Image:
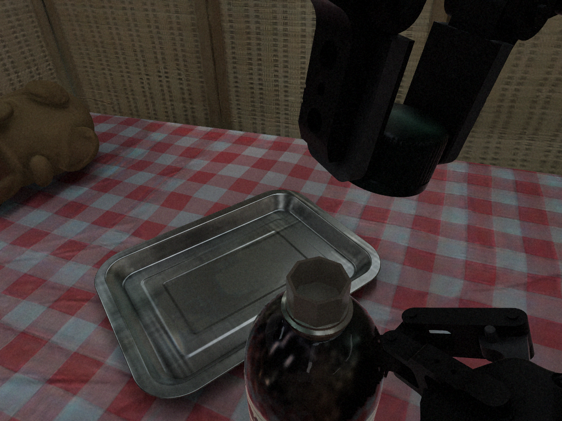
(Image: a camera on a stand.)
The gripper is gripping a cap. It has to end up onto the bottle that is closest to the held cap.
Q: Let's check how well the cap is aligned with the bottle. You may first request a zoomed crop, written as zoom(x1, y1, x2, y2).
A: zoom(260, 80, 530, 350)
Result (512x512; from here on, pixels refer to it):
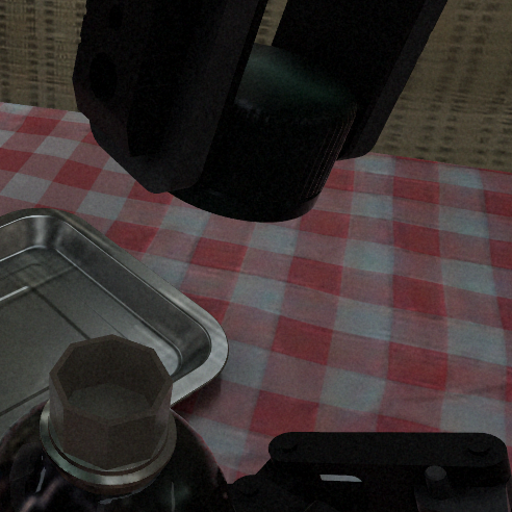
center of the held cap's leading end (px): (226, 171)
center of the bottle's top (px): (110, 376)
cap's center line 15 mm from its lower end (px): (256, 86)
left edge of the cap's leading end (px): (137, 149)
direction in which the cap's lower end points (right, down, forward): [-0.15, 0.79, 0.59]

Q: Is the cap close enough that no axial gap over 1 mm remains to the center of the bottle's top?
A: no
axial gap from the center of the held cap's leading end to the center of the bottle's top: 45.5 mm
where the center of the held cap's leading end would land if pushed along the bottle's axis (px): (195, 365)

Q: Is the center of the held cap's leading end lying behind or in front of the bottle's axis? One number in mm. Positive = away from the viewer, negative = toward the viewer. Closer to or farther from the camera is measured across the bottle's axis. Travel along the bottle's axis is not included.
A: 6.2

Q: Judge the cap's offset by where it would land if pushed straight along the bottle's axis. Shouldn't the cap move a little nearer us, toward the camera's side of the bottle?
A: Yes

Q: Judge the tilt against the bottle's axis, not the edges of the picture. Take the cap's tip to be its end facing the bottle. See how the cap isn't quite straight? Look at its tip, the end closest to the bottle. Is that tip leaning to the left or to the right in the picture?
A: Left

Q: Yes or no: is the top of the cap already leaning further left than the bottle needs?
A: no

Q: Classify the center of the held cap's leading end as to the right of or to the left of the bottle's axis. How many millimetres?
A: right, 16.5 mm

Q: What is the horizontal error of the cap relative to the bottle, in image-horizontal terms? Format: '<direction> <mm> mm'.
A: right 16.5 mm

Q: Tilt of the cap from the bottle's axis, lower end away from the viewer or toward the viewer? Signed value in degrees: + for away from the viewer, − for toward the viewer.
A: -2.4

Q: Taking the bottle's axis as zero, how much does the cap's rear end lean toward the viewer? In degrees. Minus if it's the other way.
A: -2.4
